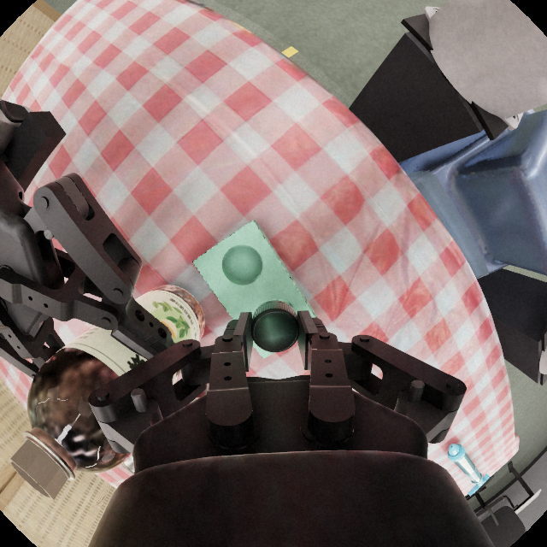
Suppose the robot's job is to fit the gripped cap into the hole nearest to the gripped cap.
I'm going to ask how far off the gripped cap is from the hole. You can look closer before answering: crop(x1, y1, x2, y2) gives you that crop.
crop(240, 260, 340, 360)
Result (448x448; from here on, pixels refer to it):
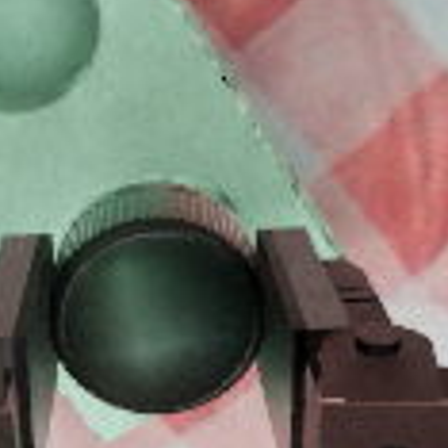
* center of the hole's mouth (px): (167, 256)
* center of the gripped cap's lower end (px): (155, 276)
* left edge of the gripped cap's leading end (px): (54, 279)
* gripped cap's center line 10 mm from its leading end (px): (157, 302)
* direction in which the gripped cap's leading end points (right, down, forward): [-0.01, -0.19, 0.98]
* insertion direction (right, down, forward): [0.00, -0.22, 0.98]
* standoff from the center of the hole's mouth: 30 mm
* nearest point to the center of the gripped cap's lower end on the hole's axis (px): (171, 332)
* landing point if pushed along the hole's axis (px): (154, 207)
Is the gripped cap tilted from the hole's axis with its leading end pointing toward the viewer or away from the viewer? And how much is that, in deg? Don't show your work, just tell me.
away, 1°
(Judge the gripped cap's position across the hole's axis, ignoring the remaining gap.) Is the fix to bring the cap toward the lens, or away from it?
Away from the lens, 9 mm.
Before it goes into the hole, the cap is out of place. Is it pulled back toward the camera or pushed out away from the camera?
Pulled back
